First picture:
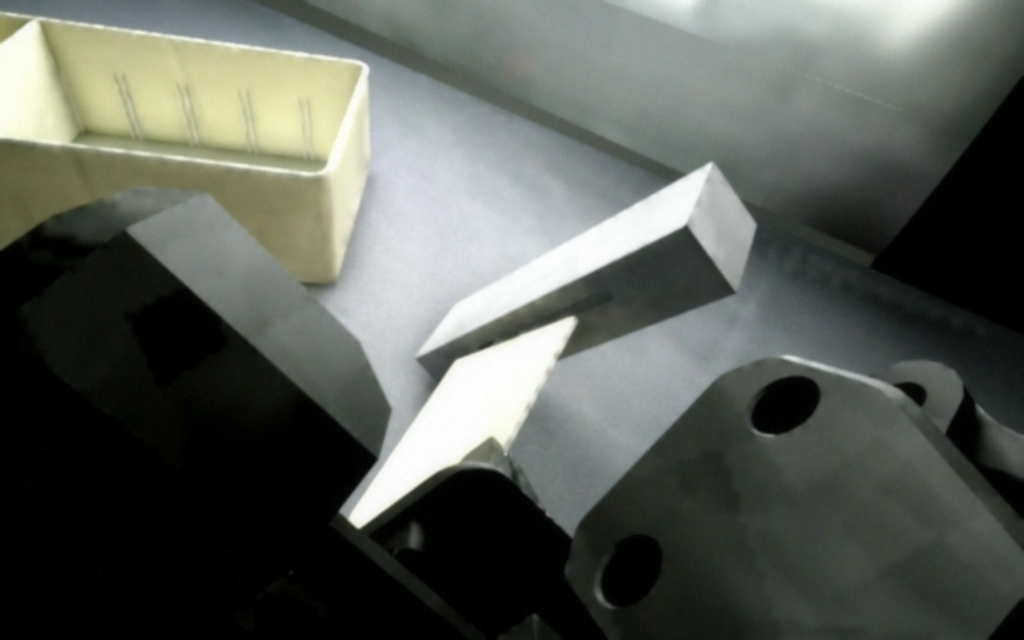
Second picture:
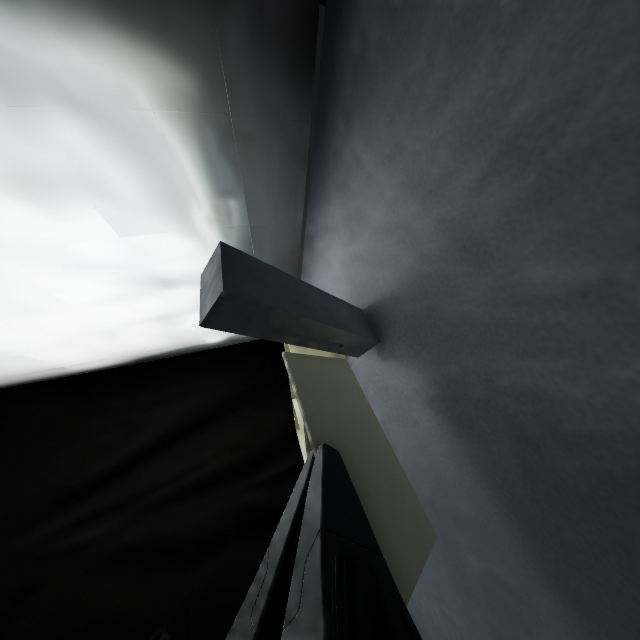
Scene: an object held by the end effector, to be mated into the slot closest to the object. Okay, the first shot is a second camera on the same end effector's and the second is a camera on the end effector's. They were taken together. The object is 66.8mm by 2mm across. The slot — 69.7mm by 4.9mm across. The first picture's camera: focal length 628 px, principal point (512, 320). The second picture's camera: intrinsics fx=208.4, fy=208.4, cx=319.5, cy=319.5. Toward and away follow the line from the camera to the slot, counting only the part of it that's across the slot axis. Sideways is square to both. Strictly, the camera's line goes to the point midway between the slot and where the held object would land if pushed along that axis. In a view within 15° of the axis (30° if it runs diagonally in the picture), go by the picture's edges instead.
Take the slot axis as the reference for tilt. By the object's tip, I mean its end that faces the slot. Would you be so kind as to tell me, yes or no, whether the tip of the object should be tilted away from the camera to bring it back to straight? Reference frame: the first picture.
Yes

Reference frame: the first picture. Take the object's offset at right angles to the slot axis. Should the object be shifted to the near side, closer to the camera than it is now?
Yes

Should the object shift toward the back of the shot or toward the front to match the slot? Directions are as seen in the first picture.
Toward the front

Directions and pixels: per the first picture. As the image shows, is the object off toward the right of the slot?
No

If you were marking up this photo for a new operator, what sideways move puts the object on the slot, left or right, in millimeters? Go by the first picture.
Right, 5.4 mm
